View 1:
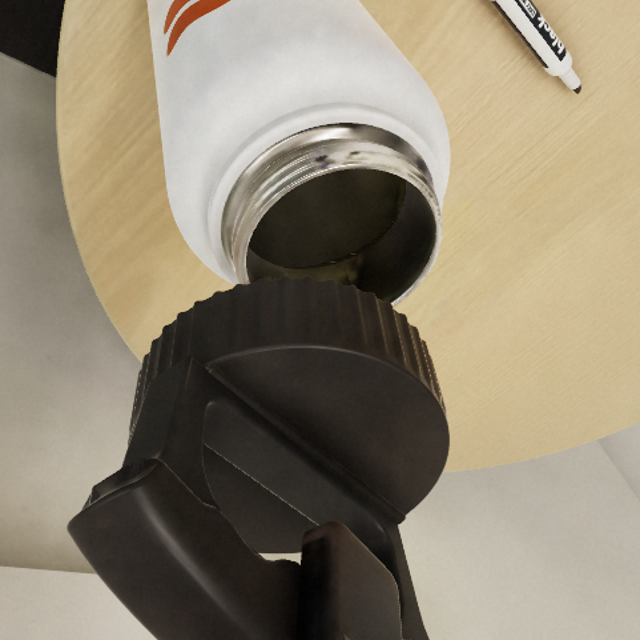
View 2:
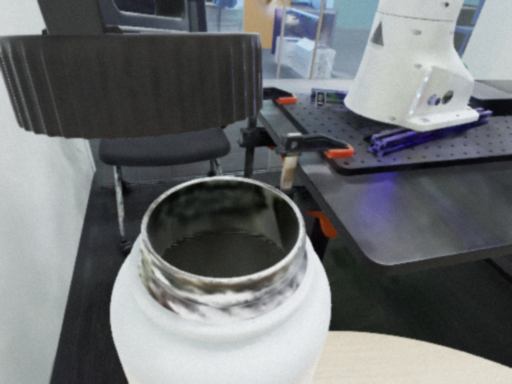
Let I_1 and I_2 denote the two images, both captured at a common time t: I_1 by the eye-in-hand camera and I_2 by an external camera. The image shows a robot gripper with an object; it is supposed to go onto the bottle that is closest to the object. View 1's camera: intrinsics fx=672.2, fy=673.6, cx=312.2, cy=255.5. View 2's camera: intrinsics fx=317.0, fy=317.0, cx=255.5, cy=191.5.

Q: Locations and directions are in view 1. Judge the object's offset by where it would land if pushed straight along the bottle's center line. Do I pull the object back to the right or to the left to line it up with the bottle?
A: right
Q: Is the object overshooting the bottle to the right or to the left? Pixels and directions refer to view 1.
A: left
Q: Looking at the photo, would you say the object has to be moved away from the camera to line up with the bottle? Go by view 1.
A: No
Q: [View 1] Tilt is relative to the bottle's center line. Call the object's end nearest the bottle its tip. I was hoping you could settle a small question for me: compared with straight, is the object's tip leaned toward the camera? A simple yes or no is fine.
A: No
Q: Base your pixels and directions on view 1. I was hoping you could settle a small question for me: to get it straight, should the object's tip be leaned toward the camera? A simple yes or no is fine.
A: Yes
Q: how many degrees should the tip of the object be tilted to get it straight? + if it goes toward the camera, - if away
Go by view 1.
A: +6°
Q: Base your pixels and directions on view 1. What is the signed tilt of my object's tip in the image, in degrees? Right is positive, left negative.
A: 8°
